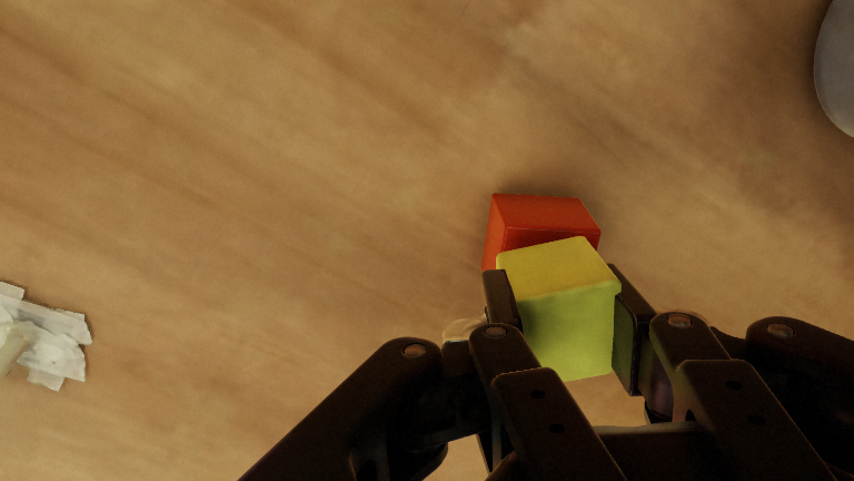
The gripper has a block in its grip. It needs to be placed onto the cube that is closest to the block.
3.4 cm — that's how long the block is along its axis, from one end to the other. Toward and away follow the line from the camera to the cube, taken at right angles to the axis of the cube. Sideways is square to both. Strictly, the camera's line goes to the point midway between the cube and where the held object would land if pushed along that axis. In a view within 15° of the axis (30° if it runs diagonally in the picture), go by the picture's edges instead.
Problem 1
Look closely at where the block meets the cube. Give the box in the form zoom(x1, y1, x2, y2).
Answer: zoom(430, 140, 660, 370)
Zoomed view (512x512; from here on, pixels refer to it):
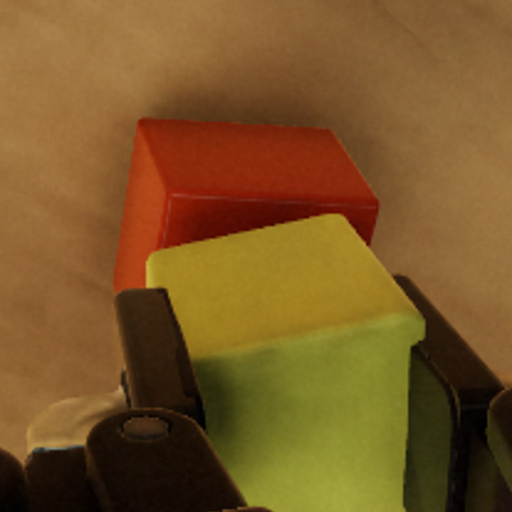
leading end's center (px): (243, 320)
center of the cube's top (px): (256, 291)
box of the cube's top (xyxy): [136, 191, 384, 383]
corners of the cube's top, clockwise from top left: (165, 191), (384, 201), (339, 383), (136, 376)
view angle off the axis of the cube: 34 degrees
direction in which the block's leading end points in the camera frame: [0.00, -0.35, 0.94]
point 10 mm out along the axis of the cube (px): (273, 326)
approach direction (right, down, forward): [-0.05, -0.46, 0.89]
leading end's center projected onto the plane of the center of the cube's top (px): (228, 287)
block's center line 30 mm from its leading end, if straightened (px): (299, 449)
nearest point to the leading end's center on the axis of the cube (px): (272, 325)

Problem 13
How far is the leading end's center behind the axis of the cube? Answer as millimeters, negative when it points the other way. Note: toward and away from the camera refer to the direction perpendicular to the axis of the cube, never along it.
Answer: -2.8

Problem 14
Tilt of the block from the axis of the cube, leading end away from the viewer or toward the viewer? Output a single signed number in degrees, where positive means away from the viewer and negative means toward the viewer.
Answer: 7
